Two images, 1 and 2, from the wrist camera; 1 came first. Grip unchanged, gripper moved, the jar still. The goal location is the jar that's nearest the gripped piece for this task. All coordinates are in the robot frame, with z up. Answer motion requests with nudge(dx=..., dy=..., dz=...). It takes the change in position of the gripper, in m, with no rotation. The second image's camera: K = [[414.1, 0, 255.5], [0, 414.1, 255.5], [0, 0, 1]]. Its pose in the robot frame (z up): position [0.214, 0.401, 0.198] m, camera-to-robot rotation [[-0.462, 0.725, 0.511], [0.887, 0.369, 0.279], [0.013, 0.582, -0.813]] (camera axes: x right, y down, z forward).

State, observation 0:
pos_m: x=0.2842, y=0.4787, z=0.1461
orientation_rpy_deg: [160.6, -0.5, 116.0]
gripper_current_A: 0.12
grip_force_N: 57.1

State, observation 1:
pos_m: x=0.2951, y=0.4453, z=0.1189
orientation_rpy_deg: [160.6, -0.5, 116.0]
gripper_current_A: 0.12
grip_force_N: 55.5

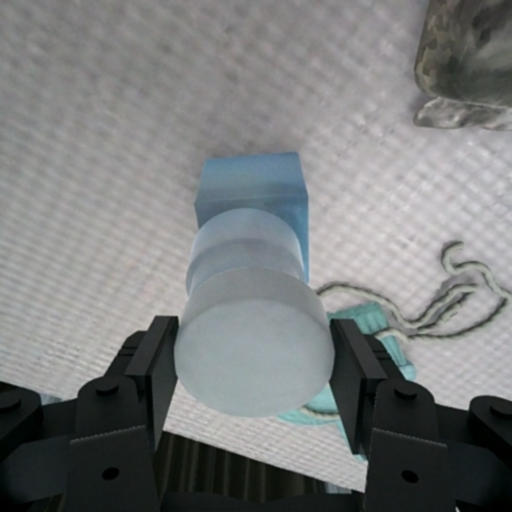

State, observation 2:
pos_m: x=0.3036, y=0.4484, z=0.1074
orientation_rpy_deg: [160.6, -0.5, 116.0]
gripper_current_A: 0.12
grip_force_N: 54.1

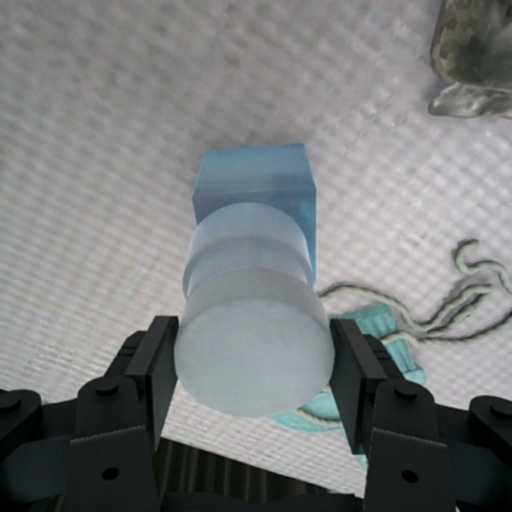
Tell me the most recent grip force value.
54.1 N

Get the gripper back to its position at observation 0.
nudge(dx=-0.0194, dy=0.0303, dz=0.0387)
